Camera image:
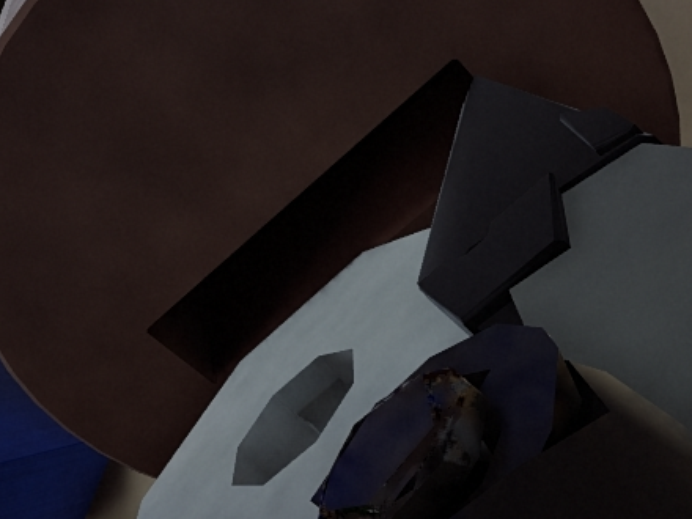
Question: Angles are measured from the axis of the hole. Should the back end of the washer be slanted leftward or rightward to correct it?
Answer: It should be slanted rightward.
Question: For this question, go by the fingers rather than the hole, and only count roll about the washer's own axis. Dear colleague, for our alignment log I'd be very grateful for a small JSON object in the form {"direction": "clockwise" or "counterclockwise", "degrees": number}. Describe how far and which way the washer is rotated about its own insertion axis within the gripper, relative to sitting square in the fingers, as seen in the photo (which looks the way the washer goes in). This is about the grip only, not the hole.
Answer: {"direction": "clockwise", "degrees": 2.9}
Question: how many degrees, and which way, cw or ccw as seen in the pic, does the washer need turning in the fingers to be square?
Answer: 2.9° ccw
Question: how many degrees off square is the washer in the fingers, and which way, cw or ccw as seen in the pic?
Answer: 2.9° cw
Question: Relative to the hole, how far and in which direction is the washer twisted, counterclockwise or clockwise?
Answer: It's twisted 2.2° counterclockwise.
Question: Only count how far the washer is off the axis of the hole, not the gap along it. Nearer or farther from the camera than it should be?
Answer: farther
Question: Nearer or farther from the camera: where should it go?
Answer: nearer
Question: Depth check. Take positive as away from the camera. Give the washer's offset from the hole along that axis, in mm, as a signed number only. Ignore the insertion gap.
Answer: +5.9
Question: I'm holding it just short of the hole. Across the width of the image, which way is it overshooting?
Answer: To the left.
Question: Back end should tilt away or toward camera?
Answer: away
